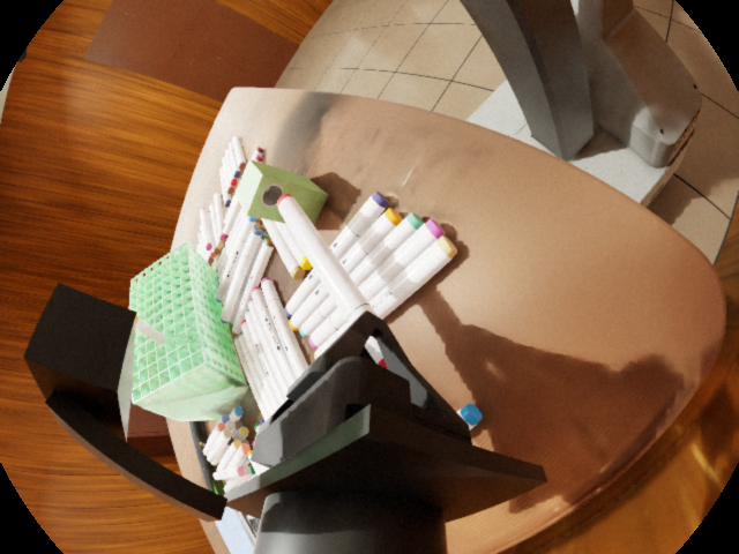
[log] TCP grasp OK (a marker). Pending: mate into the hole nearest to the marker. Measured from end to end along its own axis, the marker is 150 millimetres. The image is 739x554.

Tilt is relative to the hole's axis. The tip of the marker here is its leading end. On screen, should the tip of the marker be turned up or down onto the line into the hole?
down

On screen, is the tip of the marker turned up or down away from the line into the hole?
up

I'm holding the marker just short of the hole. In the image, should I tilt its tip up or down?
Down

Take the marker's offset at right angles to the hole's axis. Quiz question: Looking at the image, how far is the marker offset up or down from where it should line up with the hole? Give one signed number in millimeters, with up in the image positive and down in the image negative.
+8 mm

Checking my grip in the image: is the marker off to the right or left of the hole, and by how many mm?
Right, 2 mm
